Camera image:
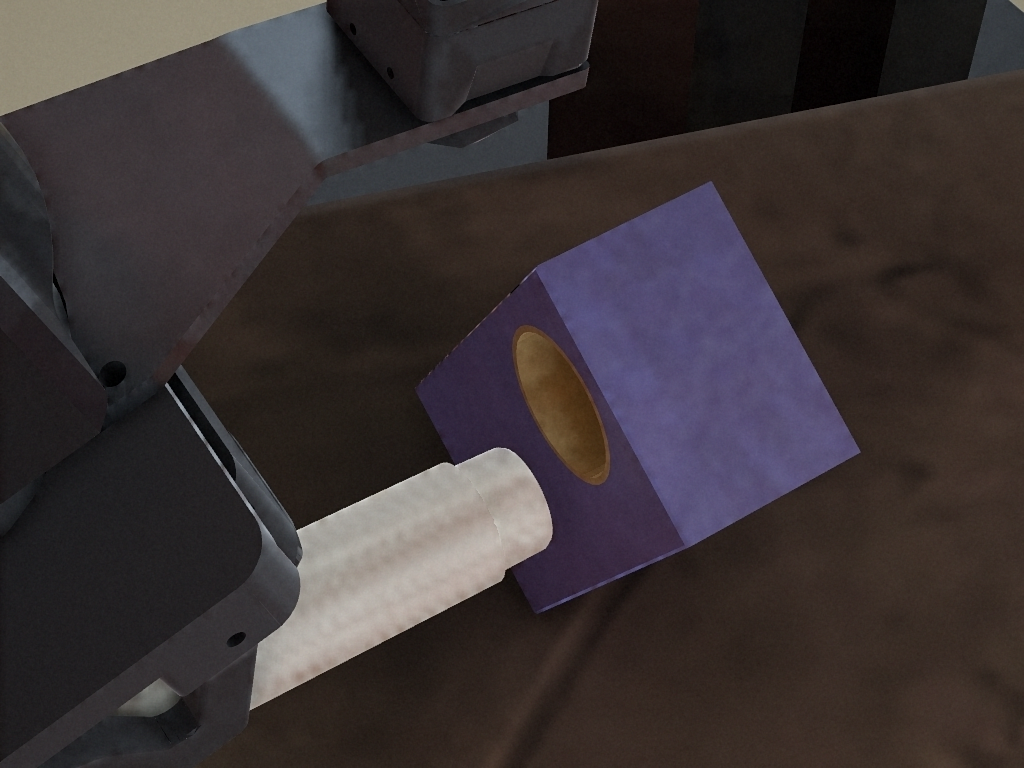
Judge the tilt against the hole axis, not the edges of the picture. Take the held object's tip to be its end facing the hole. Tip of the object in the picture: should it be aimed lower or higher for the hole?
higher
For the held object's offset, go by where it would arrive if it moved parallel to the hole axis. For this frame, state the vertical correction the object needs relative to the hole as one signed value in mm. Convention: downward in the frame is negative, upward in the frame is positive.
+11 mm
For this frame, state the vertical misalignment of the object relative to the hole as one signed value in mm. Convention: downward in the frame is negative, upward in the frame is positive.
-11 mm
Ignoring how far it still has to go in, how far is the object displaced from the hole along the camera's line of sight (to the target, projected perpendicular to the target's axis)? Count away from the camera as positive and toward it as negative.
-6 mm
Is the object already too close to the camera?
Yes
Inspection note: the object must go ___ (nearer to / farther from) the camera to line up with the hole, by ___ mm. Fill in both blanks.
Farther from, 6 mm
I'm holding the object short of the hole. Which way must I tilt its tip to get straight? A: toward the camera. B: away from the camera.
A
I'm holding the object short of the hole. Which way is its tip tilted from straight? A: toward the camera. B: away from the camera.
B
